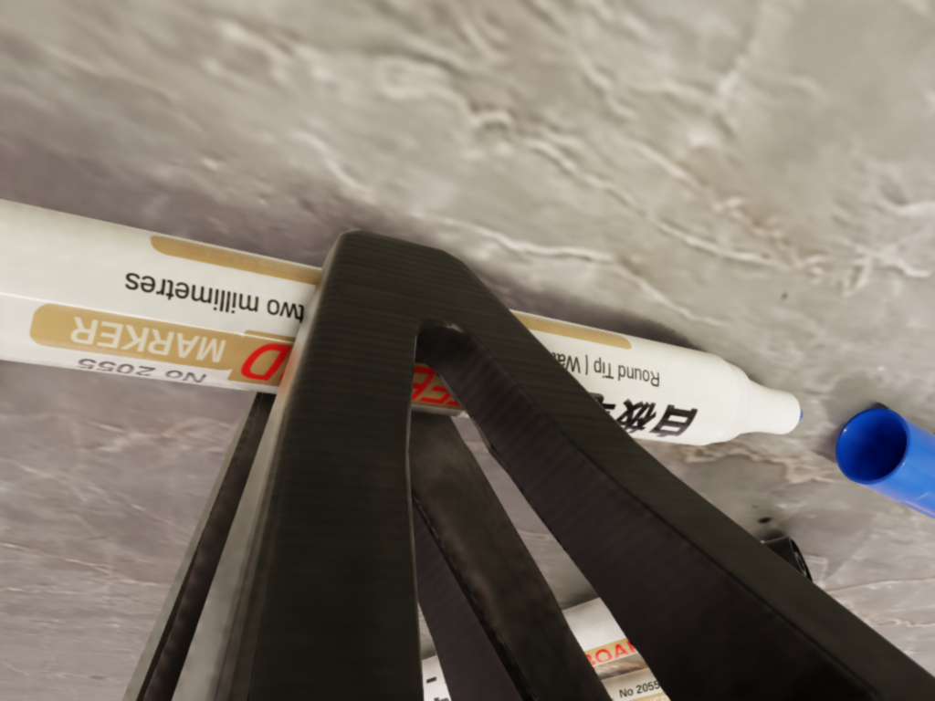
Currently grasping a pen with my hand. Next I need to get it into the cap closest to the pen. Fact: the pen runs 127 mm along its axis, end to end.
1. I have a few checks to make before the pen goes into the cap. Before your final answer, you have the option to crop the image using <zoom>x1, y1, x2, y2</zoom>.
<zoom>625, 280, 935, 590</zoom>
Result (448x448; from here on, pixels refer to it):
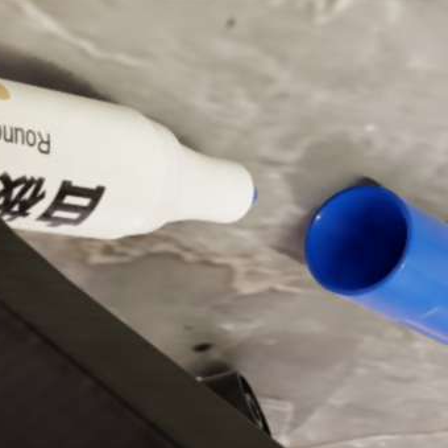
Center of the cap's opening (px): (355, 239)
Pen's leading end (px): (254, 196)
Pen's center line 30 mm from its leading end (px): (67, 164)
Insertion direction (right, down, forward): [0.82, 0.36, 0.44]
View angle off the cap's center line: 38 degrees
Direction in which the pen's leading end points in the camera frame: [0.83, 0.15, 0.53]

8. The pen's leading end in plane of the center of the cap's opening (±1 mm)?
No
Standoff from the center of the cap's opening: 20.3 mm
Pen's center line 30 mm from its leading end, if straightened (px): (64, 99)
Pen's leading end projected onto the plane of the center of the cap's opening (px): (362, 252)
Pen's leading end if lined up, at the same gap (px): (247, 183)

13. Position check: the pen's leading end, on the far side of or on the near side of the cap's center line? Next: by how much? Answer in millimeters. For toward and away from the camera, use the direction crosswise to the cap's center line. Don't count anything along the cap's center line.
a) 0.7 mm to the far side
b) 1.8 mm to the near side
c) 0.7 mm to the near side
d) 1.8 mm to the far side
b

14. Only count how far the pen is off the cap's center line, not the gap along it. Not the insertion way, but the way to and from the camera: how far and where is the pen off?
1.8 mm too close to the camera

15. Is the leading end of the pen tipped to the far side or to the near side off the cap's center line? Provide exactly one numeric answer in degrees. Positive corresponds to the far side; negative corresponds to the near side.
8

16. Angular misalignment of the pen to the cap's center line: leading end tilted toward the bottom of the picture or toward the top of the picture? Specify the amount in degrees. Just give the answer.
Up, 11 degrees

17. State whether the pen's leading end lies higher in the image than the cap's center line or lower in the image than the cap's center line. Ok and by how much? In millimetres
Lower, 1.0 mm

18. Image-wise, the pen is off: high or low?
Low
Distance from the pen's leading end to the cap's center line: 2.0 mm
